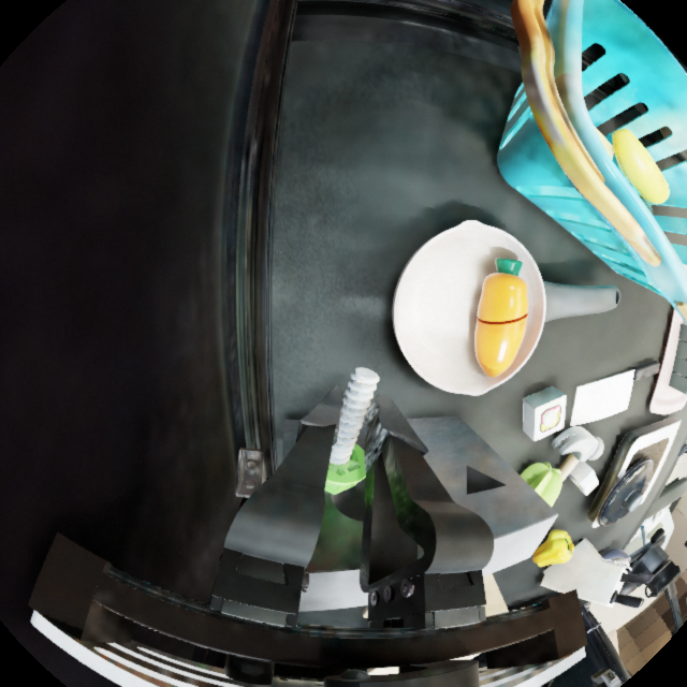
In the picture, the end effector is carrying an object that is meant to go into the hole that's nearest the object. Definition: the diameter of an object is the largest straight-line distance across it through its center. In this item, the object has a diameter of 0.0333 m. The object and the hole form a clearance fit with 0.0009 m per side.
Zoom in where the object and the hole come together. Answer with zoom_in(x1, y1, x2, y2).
zoom_in(210, 310, 450, 550)
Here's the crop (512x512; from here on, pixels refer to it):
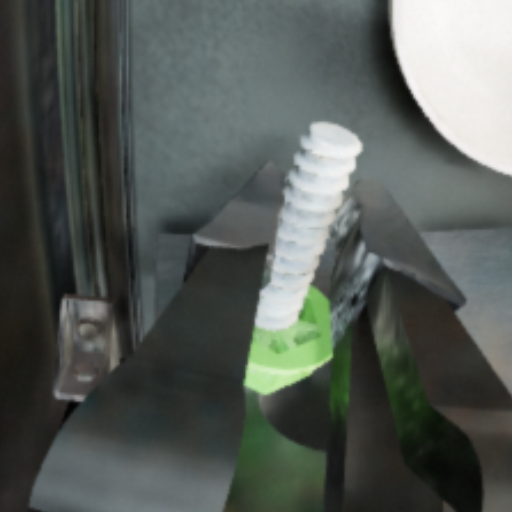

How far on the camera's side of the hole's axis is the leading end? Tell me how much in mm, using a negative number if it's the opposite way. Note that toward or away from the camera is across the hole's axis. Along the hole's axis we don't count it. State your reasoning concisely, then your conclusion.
Leading end at (257, 351), hole at (331, 400)
Gap along the axis ≈ 11.3 mm
Pushed straight in, it lands at (253, 386)
Its miss has a component of 3.3 px farther from the camera
Scale that way ≈ 2.72 px/mm
Offset = 3.3 / 2.72 = 1.2 mm
So: -1.2

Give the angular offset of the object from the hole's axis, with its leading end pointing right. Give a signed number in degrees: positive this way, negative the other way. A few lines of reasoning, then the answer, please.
Leading end at (257, 351)
50 mm back along its center line: (318, 176)
If it were straight, that would be at (277, 157)
The difference has a component of 44.8 px right
At about 5.09 px/mm, that's 44.8 / 5.09 = 8.8 mm
Its rear end leans asin(8.8 / 50) = 10° that way, so its leading end points left
So: -10

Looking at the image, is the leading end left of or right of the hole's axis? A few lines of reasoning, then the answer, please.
Leading end at (257, 351), hole at (331, 400)
Gap along the axis ≈ 11.3 mm
Pushed straight in, it lands at (253, 386)
Its miss has a component of 79.4 px left
Scale that way ≈ 4.16 px/mm
Offset = 79.4 / 4.16 = 19.1 mm
So: Left

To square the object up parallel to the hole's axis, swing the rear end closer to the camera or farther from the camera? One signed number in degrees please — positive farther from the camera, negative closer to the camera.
5

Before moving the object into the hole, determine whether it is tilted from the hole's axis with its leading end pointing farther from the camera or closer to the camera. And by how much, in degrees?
Farther, 5°
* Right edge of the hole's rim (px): (403, 407)
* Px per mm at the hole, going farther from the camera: 2.7
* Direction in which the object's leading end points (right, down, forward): [-0.26, 0.90, 0.35]
